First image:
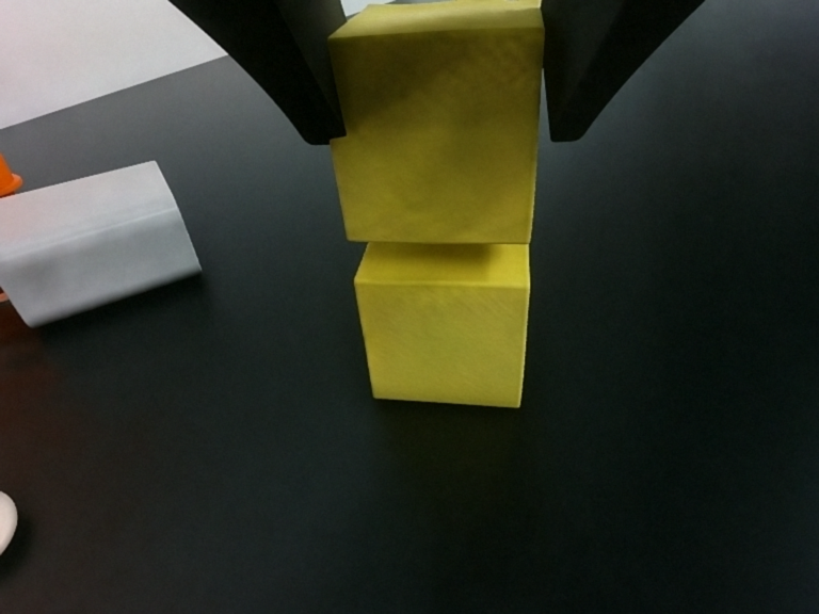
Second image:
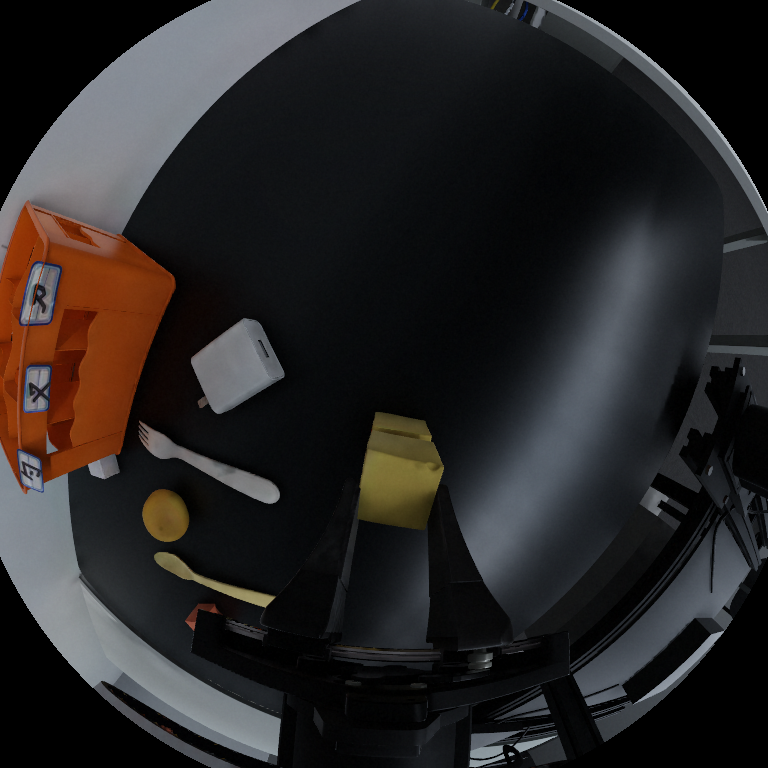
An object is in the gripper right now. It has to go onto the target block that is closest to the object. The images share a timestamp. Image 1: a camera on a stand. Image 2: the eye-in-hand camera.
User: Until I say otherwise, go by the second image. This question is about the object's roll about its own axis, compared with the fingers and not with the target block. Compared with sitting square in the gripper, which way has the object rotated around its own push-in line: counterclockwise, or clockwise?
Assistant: It has rotated clockwise, by 7 degrees.
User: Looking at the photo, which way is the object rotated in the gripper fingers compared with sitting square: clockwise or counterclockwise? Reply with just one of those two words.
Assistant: clockwise
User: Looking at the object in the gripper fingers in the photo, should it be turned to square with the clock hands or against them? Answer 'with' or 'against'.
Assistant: against
